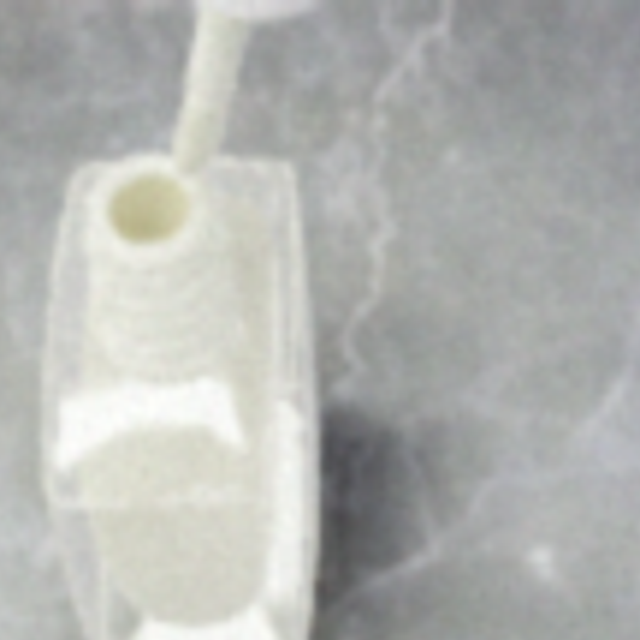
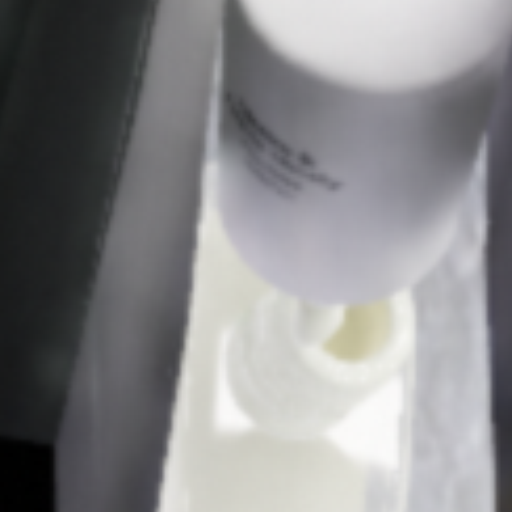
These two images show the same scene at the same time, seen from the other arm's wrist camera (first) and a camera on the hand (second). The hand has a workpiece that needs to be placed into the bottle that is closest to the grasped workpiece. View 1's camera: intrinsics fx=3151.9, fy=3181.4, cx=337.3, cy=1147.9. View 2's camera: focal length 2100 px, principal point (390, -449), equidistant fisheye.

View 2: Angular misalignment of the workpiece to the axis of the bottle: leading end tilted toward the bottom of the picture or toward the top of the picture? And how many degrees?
down, 2°
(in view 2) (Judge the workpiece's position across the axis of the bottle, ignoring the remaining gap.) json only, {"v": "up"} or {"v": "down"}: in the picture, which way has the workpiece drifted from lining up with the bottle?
{"v": "down"}
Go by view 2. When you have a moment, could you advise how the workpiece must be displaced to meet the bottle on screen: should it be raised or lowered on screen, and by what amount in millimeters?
Raised, 2.2 mm
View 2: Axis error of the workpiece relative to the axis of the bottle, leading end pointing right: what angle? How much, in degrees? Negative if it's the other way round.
16
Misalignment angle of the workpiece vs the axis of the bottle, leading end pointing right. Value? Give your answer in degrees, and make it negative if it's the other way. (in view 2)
16
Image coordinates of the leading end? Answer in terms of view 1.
(190, 168)
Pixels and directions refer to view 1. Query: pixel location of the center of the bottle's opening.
(149, 207)
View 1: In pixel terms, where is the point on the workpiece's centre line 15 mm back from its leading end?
(219, 43)
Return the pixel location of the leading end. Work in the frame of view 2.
(315, 333)
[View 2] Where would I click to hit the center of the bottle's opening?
(352, 318)
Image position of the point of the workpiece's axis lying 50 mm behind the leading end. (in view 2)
(366, 25)
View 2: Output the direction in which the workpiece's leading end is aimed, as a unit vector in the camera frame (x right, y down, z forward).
[-0.09, 0.65, 0.76]
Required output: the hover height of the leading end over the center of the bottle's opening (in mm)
1.7 mm
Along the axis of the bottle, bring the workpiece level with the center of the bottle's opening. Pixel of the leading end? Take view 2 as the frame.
(307, 339)
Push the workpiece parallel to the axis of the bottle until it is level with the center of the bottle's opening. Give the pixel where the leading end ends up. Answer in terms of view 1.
(193, 182)
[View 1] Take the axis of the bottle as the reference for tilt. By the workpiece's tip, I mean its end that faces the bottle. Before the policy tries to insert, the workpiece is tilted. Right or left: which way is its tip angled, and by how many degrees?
Left, 16 degrees
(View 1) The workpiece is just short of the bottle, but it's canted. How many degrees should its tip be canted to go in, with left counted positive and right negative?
-16°
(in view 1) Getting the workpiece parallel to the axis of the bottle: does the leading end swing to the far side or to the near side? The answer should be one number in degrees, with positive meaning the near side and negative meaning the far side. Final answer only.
5
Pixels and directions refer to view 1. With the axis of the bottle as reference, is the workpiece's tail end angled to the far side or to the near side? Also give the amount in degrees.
near side, 5°
